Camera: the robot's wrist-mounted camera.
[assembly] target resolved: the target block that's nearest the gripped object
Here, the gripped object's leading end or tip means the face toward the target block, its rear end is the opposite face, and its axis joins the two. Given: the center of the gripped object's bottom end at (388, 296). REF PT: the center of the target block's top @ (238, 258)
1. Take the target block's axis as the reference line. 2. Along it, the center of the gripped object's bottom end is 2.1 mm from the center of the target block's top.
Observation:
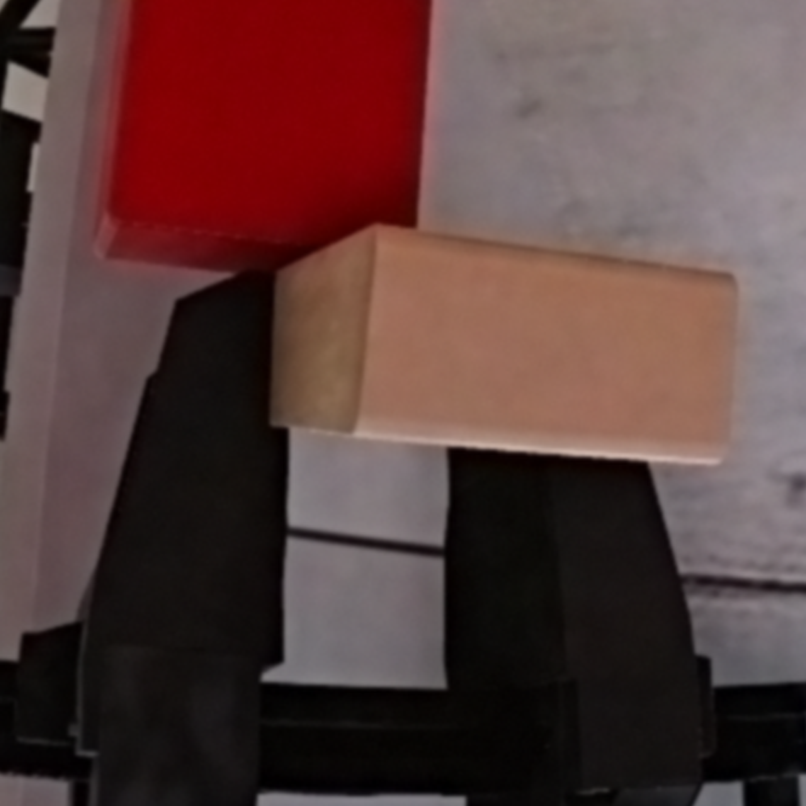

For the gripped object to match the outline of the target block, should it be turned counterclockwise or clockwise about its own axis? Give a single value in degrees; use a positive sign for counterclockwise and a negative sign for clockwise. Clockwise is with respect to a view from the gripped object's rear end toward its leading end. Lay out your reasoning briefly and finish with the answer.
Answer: Across its leading end, its midline runs from (256, 279) to (513, 311)
Matched to the target block, that would run from (256, 279) to (513, 311)
So it's rolled about 0°
So: 0
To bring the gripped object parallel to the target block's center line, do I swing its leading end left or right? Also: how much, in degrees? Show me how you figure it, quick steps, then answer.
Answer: Leading end at (388, 296)
10 mm back along its center line: (379, 390)
If it were straight, that would be at (381, 390)
The difference has a component of 1.5 px left
At about 9.55 px/mm, that's 1.5 / 9.55 = 0.2 mm
Its rear end leans asin(0.2 / 10) = 1° that way, so its leading end points right
So: 1 degree left
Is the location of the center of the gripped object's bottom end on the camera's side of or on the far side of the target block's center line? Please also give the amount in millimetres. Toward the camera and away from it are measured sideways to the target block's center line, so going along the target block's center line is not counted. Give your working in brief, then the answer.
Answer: Leading end at (388, 296), target block at (238, 258)
Gap along the axis ≈ 2.1 mm
Pushed straight on, it lands at (390, 276)
Its miss has a component of 4.5 px away from the camera
Scale that way ≈ 1.23 px/mm
Offset = 4.5 / 1.23 = 3.7 mm
So: 3.7 mm to the far side
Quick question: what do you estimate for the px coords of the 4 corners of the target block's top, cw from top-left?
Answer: (102, 221), (418, 259), (343, 286), (89, 257)
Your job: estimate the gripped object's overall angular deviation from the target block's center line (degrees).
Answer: 1
